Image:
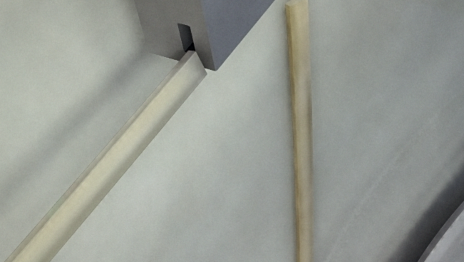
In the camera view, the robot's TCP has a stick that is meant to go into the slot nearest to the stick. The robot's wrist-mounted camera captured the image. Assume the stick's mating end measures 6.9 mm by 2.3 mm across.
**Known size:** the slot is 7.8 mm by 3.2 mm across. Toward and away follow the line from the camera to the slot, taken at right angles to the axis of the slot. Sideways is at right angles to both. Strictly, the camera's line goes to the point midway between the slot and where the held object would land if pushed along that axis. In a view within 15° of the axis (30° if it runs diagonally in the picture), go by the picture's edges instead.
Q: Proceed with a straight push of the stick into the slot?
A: No. Swing the stick's rear end 4.5 degrees toward the viewer, pivoting on its leading end. Turn it 13.5 degrees clockwise, as seen from its rear end. Shift the stick 4.9 mm to the left and 2.2 mm toward the viewer. Then slide it straight in.

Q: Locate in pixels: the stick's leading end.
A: [197, 62]

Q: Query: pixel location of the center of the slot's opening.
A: [186, 39]

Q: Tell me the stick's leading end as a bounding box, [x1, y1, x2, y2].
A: [187, 49, 207, 74]

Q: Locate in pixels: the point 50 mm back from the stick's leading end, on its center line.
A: [42, 239]

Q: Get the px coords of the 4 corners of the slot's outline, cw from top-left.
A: [177, 22], [189, 26], [196, 55], [184, 51]

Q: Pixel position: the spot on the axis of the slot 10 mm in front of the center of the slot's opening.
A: [160, 69]

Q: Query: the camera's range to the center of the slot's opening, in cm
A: 16.8 cm

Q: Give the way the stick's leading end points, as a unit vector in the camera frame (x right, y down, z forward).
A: [0.59, -0.69, 0.42]

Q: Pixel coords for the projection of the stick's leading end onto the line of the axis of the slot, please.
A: [184, 42]

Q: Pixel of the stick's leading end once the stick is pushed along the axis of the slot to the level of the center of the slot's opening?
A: [200, 59]
